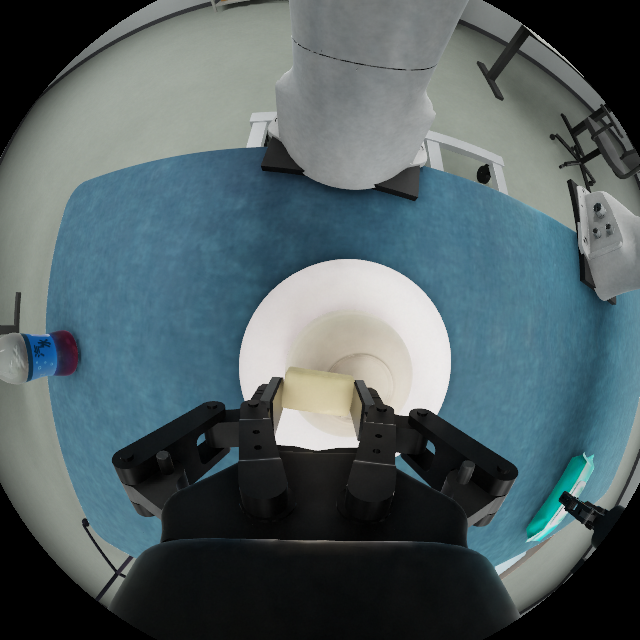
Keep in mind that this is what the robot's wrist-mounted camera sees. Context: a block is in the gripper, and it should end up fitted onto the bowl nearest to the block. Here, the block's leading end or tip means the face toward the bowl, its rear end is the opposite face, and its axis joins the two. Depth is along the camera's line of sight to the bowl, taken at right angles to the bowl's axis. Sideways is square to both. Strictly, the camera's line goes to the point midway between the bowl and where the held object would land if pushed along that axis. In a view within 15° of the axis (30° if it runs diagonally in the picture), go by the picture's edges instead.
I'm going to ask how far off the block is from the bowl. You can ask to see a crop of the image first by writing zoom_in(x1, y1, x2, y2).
zoom_in(180, 270, 410, 500)
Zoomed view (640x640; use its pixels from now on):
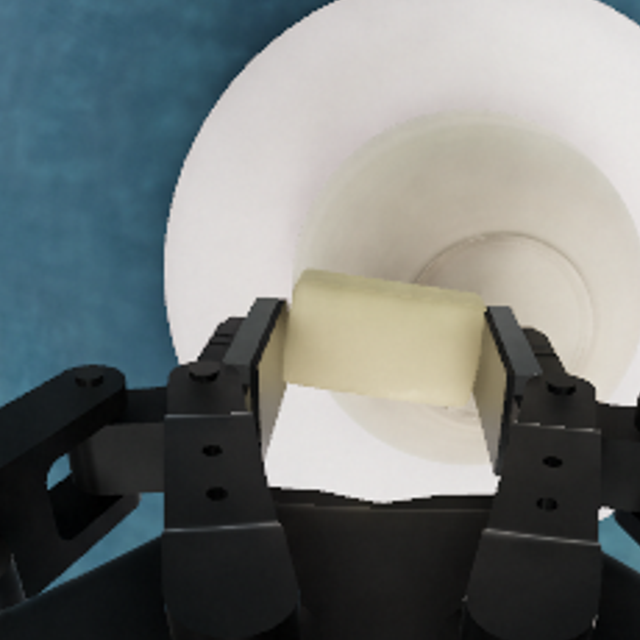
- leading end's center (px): (383, 327)
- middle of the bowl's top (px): (498, 330)
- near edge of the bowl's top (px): (465, 239)
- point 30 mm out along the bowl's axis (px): (523, 367)
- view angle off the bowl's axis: 18°
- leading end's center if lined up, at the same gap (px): (505, 340)
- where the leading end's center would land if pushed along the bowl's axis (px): (382, 318)
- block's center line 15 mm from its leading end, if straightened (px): (384, 345)
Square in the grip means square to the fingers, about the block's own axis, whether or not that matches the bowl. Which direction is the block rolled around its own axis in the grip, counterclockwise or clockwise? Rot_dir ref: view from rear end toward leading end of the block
clockwise
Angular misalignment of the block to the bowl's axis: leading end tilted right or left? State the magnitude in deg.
right, 2°
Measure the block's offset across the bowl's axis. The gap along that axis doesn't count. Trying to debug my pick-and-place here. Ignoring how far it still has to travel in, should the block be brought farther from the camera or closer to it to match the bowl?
Farther
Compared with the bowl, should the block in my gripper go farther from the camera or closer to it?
It should go farther from the camera.
